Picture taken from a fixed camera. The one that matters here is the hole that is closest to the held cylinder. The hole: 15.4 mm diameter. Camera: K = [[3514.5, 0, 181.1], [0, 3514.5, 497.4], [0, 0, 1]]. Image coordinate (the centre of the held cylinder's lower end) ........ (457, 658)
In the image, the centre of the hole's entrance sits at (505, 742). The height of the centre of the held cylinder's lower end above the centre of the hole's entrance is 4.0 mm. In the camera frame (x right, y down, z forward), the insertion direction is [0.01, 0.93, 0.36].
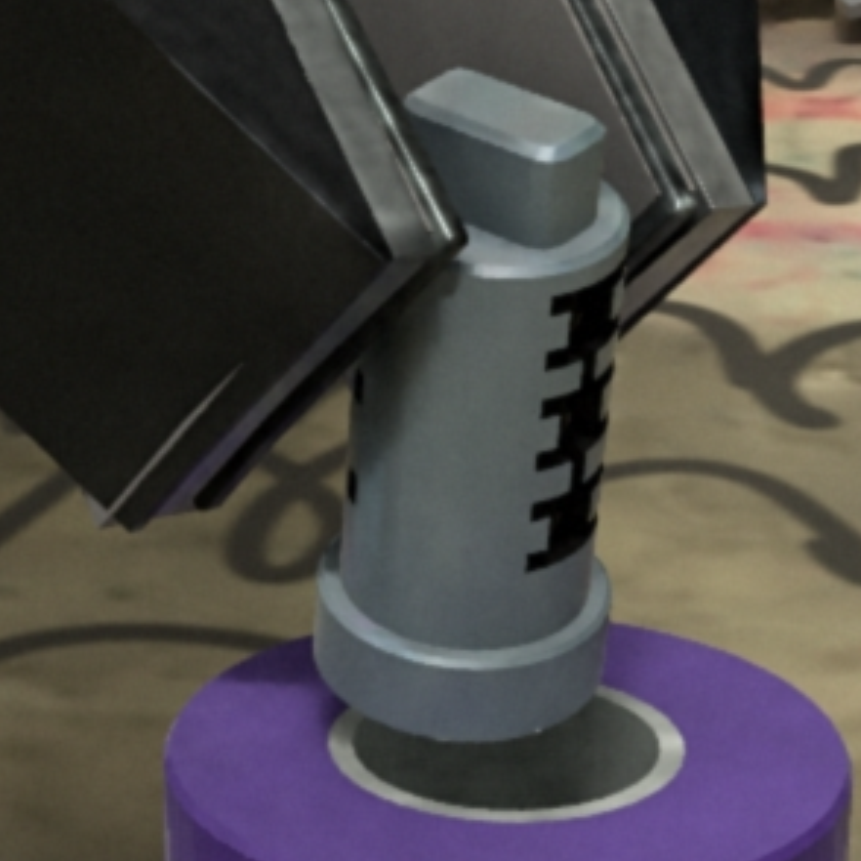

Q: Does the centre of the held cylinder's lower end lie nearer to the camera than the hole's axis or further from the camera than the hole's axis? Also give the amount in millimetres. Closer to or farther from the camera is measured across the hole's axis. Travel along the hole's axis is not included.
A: 1 mm further

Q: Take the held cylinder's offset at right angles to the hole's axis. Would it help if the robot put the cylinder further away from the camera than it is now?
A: No

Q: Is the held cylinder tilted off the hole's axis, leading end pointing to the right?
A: no

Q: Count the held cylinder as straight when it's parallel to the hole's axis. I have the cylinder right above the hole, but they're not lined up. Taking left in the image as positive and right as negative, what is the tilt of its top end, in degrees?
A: -3°

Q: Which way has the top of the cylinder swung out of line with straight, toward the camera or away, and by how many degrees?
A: Toward the camera, 12°

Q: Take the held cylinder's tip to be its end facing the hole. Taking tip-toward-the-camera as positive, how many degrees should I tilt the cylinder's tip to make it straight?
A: 12 degrees

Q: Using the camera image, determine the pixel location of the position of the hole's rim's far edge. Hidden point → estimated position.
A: (505, 680)

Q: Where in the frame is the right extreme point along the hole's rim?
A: (660, 747)

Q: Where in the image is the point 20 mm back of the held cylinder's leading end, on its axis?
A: (486, 315)

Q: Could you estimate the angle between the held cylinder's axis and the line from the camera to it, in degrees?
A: 54

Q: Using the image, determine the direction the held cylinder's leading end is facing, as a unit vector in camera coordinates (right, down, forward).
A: [-0.03, 0.83, 0.55]

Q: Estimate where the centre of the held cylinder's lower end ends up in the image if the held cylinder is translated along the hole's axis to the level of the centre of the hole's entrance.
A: (456, 730)
